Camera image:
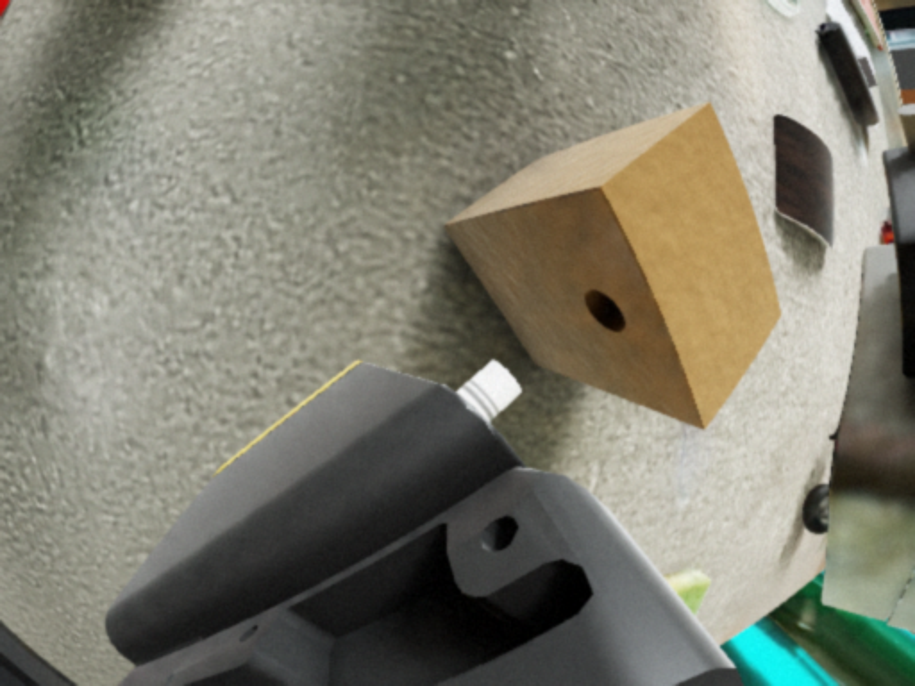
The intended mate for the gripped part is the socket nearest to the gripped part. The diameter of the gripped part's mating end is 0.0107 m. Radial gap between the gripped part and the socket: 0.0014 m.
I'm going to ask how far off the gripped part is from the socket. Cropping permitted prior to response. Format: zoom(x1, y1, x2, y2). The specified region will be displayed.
zoom(420, 200, 640, 420)
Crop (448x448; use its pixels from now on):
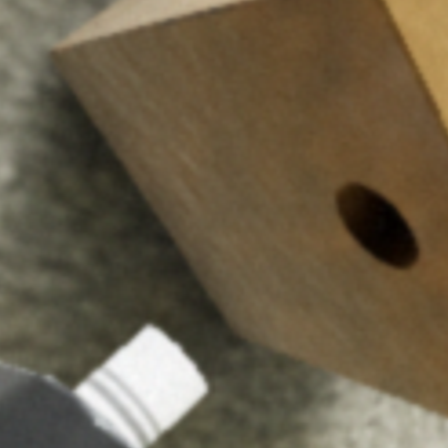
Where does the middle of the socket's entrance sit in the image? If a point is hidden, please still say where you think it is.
[376, 226]
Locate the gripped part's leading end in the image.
[176, 360]
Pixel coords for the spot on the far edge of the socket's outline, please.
[357, 242]
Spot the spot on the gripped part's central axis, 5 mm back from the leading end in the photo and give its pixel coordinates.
[145, 387]
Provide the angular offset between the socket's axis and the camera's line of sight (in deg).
61 degrees
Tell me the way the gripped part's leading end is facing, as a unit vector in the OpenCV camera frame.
[0.75, -0.63, 0.19]
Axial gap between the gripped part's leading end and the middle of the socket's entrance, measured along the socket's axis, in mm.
29.5 mm
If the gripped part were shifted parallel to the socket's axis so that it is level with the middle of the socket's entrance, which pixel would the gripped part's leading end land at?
[336, 212]
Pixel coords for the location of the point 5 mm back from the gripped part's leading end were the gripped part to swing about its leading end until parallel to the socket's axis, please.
[145, 387]
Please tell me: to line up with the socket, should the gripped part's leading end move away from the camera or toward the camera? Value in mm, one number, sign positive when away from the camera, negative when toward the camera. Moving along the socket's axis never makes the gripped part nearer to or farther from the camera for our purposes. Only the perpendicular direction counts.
-5.3
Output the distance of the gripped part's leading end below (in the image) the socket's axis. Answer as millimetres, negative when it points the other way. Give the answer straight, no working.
-4.9
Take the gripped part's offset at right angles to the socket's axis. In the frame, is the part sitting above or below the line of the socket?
Above
